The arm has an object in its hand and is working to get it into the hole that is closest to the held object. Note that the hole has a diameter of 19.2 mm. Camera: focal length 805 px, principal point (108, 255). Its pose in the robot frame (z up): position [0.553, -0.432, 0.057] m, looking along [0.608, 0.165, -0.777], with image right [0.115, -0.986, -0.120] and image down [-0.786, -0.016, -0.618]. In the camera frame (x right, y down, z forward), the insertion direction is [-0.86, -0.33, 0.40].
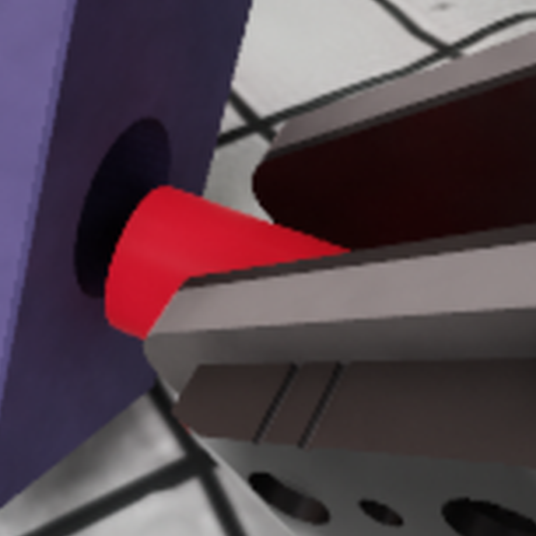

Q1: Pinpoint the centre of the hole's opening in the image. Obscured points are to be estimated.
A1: (126, 209)
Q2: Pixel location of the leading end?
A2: (142, 257)
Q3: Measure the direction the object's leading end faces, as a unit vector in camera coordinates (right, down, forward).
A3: [-0.86, -0.33, 0.39]
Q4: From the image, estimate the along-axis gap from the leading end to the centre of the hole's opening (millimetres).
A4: 1.3 mm
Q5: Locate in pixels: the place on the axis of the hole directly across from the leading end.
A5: (137, 213)
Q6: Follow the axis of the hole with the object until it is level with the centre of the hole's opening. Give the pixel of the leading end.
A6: (132, 253)
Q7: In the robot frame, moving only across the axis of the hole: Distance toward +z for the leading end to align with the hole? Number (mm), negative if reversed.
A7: 7.1
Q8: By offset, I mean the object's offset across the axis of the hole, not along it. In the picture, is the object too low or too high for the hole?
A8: It's too low in the picture.
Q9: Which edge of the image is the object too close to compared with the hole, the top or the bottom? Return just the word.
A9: bottom
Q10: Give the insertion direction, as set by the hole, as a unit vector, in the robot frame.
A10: [0.40, 0.92, 0.00]
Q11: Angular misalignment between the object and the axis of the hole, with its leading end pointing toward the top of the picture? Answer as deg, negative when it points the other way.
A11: 0
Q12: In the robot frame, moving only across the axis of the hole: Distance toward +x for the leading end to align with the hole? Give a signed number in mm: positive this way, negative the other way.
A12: 0.1
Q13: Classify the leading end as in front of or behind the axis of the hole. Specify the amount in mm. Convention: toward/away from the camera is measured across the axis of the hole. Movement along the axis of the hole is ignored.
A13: Behind, 5.8 mm
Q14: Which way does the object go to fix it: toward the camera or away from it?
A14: Toward the camera, 5.8 mm.
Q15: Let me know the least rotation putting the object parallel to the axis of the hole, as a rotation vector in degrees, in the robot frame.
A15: [0, 0, 0]
